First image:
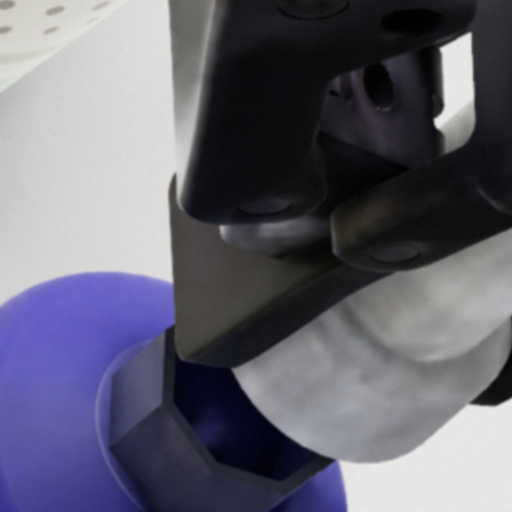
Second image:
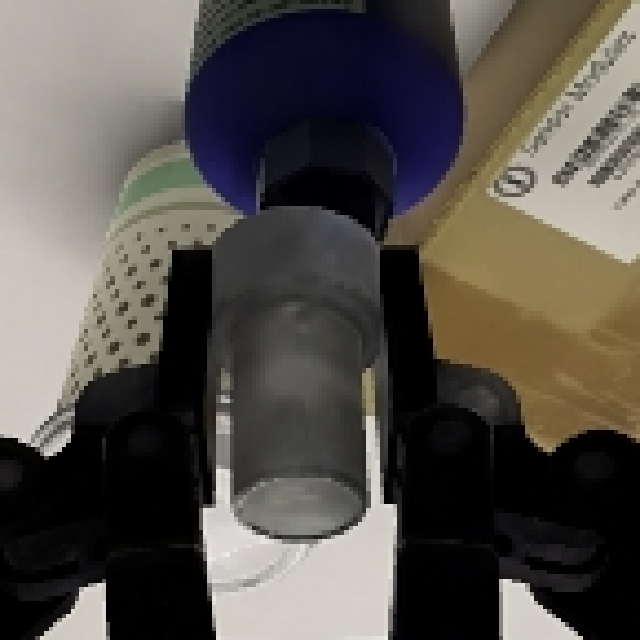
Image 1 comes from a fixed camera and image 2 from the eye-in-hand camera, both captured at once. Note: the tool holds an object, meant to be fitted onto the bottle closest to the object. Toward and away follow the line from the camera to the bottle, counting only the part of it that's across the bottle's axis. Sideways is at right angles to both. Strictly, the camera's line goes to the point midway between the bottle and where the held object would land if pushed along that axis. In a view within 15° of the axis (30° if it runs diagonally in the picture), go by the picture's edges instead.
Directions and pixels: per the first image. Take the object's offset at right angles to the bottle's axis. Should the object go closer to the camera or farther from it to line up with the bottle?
Closer
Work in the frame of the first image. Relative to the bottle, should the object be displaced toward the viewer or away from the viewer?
Toward the viewer
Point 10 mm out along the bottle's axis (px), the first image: [299, 355]
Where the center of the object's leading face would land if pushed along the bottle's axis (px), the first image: [288, 378]
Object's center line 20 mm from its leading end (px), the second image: [297, 364]
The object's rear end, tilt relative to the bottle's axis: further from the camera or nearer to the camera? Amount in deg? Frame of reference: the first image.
Nearer, 1°
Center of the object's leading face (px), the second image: [295, 268]
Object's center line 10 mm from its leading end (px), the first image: [381, 301]
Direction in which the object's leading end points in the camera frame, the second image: [-0.10, -0.76, 0.64]
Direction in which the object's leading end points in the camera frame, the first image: [-0.51, 0.41, 0.76]
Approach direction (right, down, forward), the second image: [-0.09, -0.76, 0.64]
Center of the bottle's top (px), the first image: [251, 394]
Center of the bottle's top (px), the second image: [325, 215]
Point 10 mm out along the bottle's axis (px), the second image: [326, 259]
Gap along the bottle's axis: 9.5 mm
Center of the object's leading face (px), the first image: [333, 341]
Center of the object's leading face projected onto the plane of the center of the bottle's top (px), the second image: [295, 227]
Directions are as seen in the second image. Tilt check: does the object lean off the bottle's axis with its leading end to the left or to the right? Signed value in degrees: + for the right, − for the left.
-1
